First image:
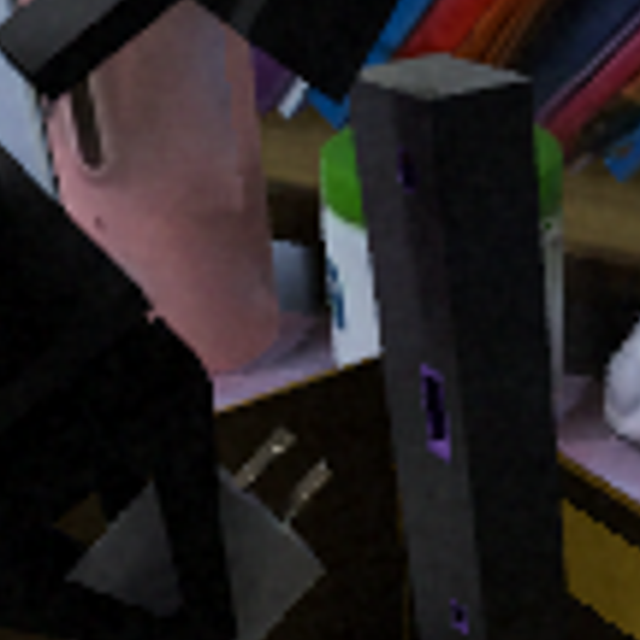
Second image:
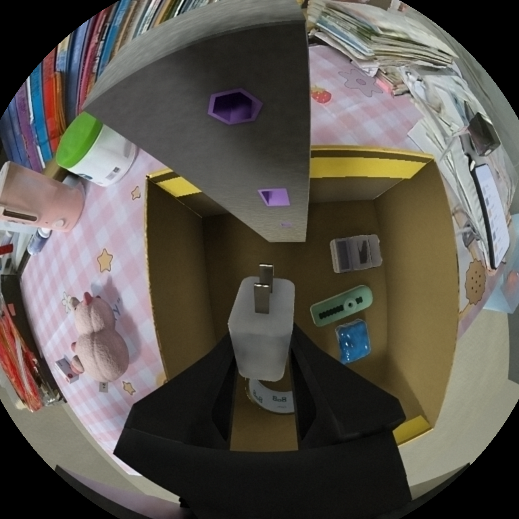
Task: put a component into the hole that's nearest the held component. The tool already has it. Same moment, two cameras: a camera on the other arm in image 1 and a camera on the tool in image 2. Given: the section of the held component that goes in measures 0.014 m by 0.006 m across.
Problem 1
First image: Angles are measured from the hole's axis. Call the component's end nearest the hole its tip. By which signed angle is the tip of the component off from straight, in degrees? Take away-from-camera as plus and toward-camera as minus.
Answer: -21.6°

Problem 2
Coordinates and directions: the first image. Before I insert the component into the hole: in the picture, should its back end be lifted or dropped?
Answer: Lifted

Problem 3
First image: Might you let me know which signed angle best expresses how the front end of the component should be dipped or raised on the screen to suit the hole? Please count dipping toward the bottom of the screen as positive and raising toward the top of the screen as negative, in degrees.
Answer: +30.5°

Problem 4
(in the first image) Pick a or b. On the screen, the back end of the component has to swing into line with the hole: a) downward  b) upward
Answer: b

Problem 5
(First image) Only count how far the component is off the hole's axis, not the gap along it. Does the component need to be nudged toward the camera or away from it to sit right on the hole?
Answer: Toward it
